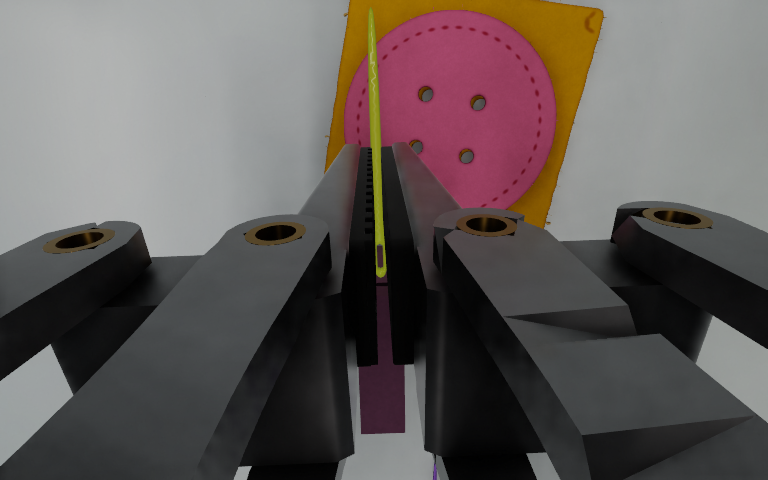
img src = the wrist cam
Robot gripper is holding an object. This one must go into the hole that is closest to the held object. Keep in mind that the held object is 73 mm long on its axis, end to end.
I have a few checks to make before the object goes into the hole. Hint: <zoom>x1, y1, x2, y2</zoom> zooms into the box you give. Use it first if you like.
<zoom>310, 160, 440, 290</zoom>
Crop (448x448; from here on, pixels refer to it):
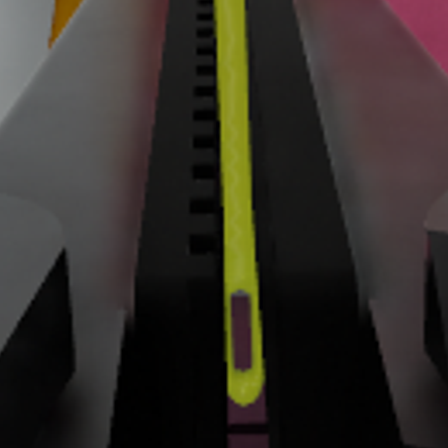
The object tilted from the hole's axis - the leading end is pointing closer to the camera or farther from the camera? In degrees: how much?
16 degrees farther
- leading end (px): (244, 402)
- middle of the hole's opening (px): (252, 428)
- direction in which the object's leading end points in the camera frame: [0.03, 0.88, 0.48]
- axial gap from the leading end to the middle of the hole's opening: 2.2 mm
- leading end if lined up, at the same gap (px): (251, 405)
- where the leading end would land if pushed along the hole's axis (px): (244, 425)
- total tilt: 16 degrees
